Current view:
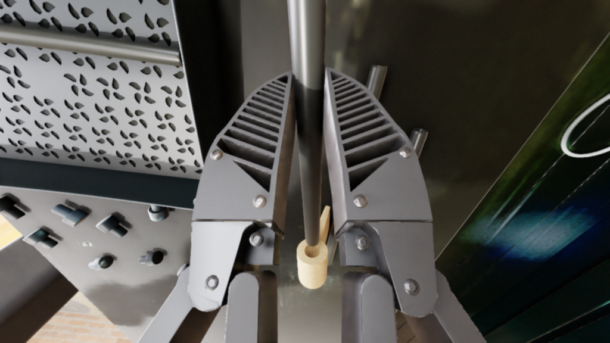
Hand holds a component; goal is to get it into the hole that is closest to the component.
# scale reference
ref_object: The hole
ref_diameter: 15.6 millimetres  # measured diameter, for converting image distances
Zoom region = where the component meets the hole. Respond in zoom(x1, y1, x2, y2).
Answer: zoom(280, 190, 380, 290)
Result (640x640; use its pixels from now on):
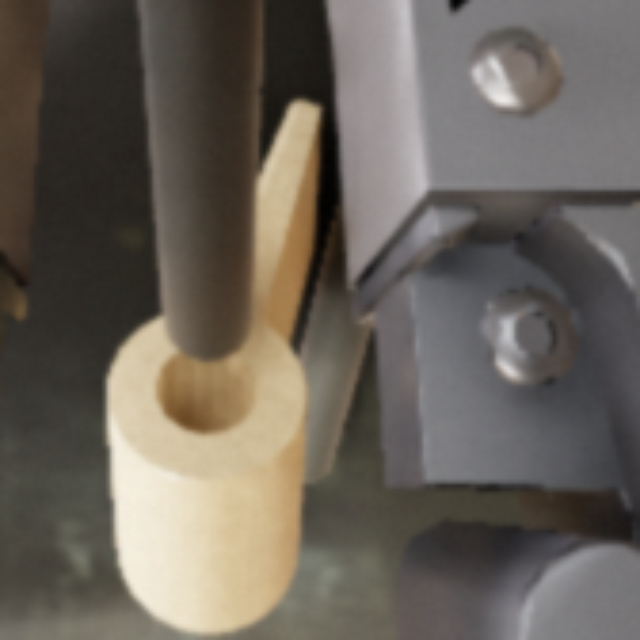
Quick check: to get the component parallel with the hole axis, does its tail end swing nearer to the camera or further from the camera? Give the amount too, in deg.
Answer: 12.3° further
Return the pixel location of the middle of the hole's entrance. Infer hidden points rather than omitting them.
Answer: (206, 387)
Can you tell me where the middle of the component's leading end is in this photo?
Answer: (208, 323)
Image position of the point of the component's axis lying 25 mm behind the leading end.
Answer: (206, 235)
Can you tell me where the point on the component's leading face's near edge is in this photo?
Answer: (208, 366)
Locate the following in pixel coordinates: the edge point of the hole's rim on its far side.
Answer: (206, 344)
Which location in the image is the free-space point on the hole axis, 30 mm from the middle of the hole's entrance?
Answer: (205, 252)
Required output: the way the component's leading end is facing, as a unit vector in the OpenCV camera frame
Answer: [0.04, 0.72, 0.69]
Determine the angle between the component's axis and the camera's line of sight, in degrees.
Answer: 26.3
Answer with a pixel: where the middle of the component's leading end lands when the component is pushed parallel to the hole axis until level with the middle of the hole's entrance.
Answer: (208, 386)
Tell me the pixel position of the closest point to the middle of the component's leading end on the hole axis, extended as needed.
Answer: (206, 325)
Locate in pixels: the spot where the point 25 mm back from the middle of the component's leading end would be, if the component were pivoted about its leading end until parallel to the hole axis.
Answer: (207, 203)
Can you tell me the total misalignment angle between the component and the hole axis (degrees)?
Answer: 12.4
